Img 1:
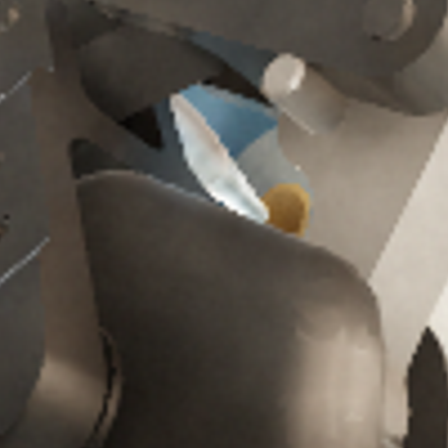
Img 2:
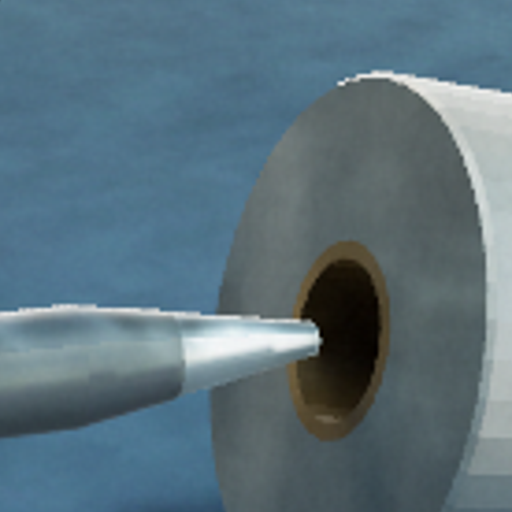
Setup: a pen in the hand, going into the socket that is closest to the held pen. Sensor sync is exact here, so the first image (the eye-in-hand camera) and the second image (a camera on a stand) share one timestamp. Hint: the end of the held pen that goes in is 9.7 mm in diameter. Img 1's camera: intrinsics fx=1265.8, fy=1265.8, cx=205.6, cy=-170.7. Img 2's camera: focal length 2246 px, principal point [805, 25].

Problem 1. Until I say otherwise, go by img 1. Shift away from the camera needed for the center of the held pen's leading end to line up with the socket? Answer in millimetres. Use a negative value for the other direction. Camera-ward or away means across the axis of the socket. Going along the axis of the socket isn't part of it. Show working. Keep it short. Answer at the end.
Img 1: leading end at [262, 219], socket at [273, 225]
Img 2: leading end at [312, 338], socket at [337, 339]
Let g be the gap along the axis, d the offset away from img 1's camera, and s the offset downward in img 1
s ≈ 0.2 mm
In img 1 it looks 2.0 mm out along the axis: 0.81 g + 0.59 d = 2.0
In img 2 it looks 0.1 mm across the axis (down is positive): 1.0 d - 0.03 s = 0.1
Solving: g = 2.4 mm, d = 0.1 mm
Answer: -0.1
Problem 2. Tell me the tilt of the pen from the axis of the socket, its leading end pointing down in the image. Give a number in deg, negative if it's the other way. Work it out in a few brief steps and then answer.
Leading end at [262, 219]
10 mm back along its center line: [224, 180]
If it were straight, that would be at [224, 188]
The difference has a component of 6.2 px up in the image
At about 6.0 px/mm, that's 6.2 / 6.0 = 1.0 mm
Its rear end leans asin(1.0 / 10) = 6° that way, so its leading end points down in the image
Answer: 6
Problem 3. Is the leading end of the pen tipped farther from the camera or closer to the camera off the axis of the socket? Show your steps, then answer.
Leading end at [262, 219]
10 mm back along its center line: [224, 180]
If it were straight, that would be at [224, 188]
The difference has a component of 6.1 px farther from the camera
At about 3.27 px/mm, that's 6.1 / 3.27 = 1.9 mm
Its rear end leans asin(1.9 / 10) = 11° that way, so its leading end points closer to the camera
Answer: Closer
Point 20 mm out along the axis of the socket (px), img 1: [195, 164]
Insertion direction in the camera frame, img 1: [0.67, 0.64, 0.38]
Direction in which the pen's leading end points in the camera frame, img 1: [0.67, 0.72, 0.18]
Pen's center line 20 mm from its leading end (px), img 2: [76, 366]
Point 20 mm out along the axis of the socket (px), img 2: [115, 320]
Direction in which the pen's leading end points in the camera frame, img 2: [0.81, -0.03, 0.59]
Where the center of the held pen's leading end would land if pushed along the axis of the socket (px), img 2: [338, 340]
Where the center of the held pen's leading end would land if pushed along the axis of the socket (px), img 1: [272, 226]
